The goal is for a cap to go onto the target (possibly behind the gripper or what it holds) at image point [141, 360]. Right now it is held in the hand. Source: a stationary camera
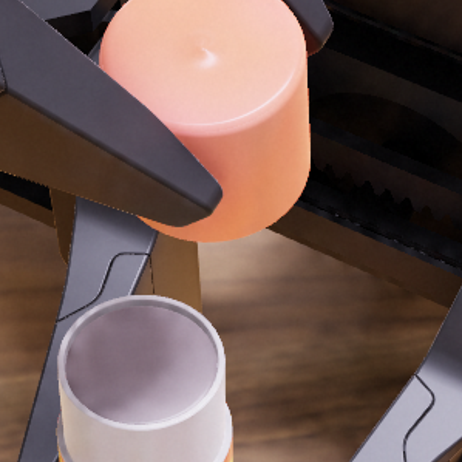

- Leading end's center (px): (212, 160)
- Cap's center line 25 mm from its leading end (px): (201, 48)
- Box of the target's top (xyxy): [57, 294, 224, 429]
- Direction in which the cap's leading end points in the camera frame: [0.03, 0.51, 0.86]
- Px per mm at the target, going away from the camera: 5.5
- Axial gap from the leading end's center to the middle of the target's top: 30.3 mm
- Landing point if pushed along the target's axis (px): (213, 294)

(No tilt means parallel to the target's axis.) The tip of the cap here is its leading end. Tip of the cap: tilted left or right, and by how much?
Right by 2.9°

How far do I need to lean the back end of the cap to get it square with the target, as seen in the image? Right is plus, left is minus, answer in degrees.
2.9°

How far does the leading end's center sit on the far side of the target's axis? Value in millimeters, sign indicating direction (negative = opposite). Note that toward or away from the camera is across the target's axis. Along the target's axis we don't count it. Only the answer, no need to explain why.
11.8

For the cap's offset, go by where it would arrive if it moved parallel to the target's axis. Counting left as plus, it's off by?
-11.0 mm

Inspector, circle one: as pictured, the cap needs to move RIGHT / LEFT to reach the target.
Left

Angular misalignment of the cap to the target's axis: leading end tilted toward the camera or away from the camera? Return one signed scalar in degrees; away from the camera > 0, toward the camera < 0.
5.5

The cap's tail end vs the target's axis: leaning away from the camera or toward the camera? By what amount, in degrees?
Toward, 5.5°
